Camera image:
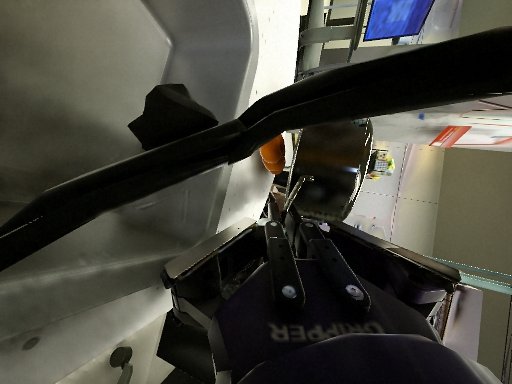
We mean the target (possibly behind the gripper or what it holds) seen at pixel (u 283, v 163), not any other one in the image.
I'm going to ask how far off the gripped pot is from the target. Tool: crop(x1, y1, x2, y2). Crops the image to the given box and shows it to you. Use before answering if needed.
crop(220, 100, 380, 260)
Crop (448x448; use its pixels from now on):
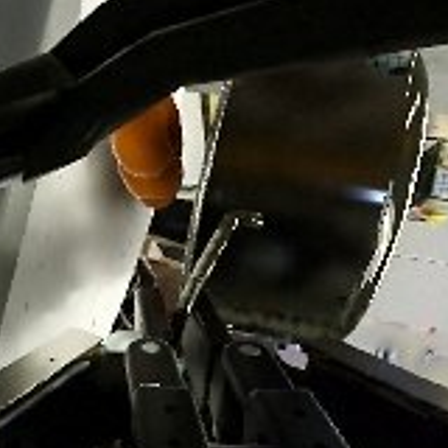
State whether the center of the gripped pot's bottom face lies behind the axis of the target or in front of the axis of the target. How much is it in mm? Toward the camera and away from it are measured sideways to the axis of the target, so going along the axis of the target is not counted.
Can't tell exactly from this view: somewhere between 15.0 mm in front and 11.0 mm behind. A closer look or another angle would help.
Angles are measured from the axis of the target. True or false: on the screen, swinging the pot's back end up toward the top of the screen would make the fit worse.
False
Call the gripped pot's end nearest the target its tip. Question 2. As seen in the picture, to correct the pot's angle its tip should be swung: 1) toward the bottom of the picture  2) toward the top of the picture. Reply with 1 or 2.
1
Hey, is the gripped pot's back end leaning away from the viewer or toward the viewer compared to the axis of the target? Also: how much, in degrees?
Away, 1°
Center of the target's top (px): [177, 177]
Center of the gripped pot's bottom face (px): [219, 177]
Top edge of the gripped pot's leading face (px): [256, 13]
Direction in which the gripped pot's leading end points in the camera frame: [-0.93, -0.23, 0.28]
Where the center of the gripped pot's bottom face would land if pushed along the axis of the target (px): [179, 172]
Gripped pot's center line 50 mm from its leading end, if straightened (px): [347, 194]
